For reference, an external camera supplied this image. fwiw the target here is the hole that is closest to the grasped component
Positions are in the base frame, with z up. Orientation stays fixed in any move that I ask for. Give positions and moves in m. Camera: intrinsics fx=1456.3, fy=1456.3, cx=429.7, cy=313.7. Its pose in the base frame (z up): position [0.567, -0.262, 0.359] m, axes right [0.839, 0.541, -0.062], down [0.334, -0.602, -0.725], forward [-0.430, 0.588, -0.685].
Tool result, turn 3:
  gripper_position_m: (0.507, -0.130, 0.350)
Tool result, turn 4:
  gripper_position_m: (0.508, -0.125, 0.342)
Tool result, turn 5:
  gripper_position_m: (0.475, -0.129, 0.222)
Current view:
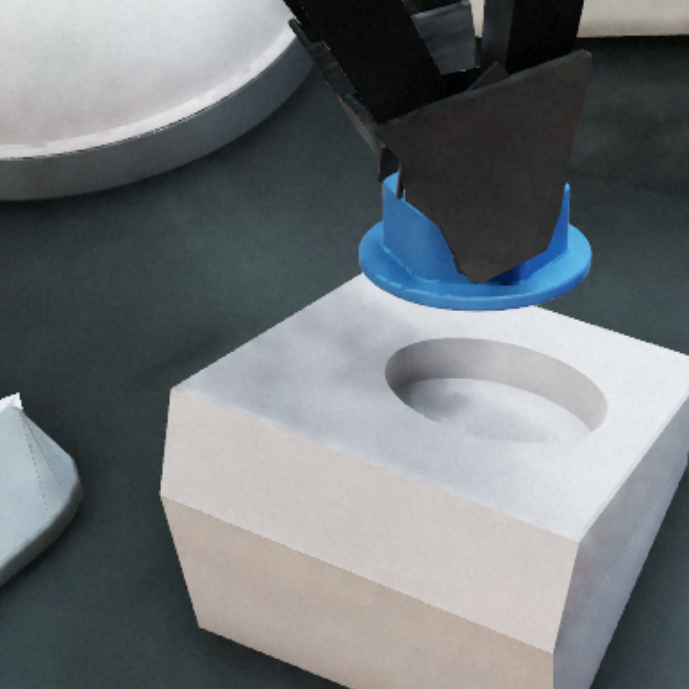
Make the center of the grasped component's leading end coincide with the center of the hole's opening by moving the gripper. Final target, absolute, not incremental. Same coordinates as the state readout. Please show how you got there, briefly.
Now at (0.475, -0.129, 0.222)
Move by (0.005, -0.003, -0.022)
x: 0.475 + 0.005 = 0.480
y: -0.129 - 0.003 = -0.132
z: 0.222 - 0.022 = 0.200
Answer: (0.480, -0.132, 0.200)
